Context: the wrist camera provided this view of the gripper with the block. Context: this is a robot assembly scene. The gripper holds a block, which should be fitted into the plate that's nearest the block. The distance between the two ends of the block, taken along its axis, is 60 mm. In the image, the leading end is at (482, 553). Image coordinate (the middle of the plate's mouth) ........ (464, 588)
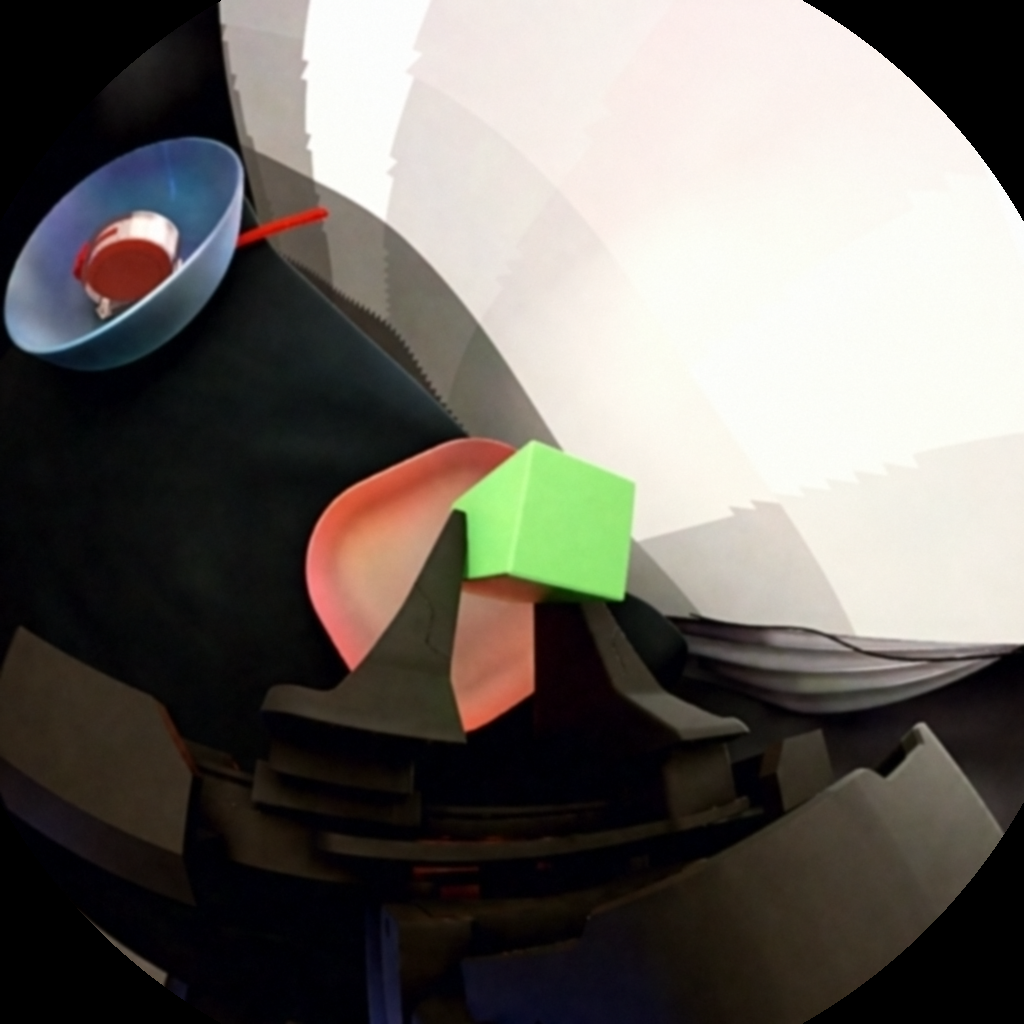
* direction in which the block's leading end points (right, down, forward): [-0.41, 0.20, 0.89]
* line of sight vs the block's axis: 21 degrees
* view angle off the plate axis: 15 degrees
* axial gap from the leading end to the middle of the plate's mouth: 55.5 mm
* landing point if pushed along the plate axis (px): (447, 556)
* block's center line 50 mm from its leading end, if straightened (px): (548, 547)
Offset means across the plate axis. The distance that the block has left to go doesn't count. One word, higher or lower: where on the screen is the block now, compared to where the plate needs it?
higher
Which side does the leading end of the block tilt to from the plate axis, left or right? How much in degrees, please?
left, 3 degrees
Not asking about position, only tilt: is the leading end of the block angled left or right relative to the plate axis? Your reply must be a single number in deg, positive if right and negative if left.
-3
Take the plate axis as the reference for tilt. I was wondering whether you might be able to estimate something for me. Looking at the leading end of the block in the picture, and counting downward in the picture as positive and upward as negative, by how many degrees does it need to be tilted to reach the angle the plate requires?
-5°
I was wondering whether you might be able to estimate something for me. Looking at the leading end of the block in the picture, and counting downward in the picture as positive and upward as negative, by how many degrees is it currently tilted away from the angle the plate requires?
+5°
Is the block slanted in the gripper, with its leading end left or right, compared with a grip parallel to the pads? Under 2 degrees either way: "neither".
neither
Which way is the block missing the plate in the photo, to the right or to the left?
It's missing it to the left.
